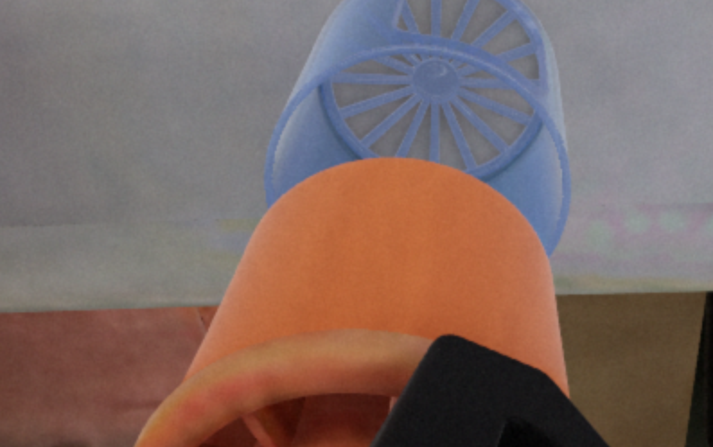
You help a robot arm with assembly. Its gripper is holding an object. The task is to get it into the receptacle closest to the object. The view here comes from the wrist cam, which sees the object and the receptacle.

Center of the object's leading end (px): (398, 295)
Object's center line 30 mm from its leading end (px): (380, 416)
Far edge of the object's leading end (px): (377, 417)
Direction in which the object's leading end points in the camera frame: [0.00, -0.47, 0.88]
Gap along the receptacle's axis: 32.4 mm
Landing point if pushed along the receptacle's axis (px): (413, 200)
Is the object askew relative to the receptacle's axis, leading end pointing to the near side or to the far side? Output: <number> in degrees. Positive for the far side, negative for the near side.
-0.6
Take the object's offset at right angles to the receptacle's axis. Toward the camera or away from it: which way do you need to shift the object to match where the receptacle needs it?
Toward
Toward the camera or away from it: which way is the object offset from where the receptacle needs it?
Away
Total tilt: 0.9°
